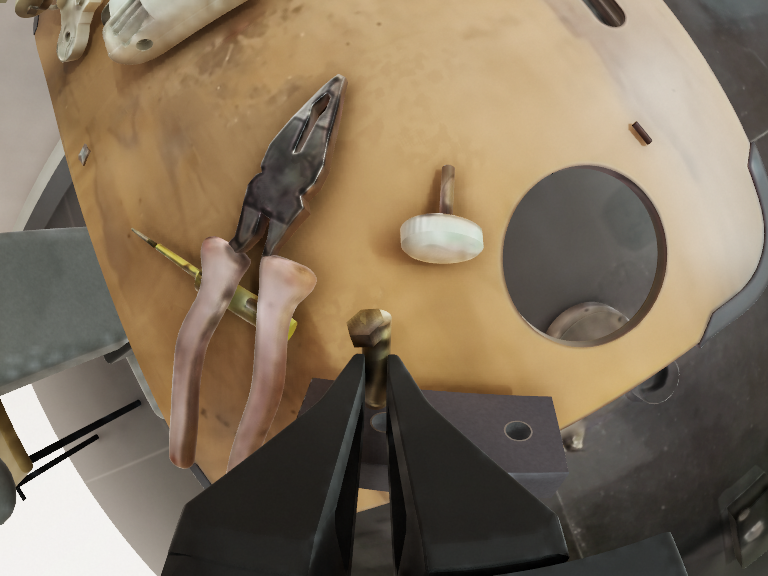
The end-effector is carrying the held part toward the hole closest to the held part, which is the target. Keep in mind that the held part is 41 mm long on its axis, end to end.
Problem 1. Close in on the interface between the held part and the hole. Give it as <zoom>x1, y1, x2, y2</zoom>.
<zoom>310, 320, 440, 450</zoom>
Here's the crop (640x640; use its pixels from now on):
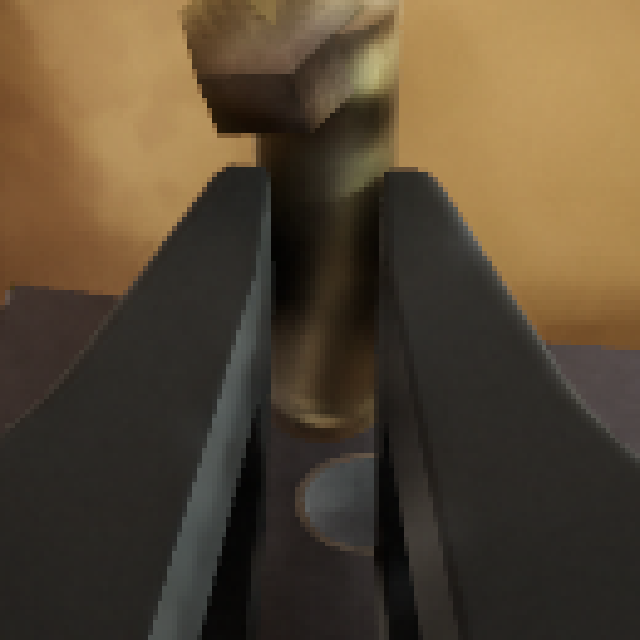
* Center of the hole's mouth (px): (371, 502)
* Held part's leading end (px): (322, 408)
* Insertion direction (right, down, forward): [0.00, 0.85, 0.53]
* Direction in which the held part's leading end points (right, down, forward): [0.00, 0.81, 0.59]

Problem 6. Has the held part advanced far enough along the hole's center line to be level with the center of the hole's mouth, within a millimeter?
No
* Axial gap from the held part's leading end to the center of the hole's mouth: 8.7 mm
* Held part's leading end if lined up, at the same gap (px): (372, 429)
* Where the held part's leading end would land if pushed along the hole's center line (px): (323, 482)

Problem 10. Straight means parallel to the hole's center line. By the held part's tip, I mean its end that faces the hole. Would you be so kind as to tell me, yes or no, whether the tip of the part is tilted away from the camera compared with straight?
Yes

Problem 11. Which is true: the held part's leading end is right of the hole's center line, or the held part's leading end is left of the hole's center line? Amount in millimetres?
3.5 mm left

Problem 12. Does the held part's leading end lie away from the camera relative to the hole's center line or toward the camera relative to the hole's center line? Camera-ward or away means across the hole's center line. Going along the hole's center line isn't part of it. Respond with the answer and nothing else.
Away

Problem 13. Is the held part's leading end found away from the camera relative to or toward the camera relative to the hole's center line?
Away
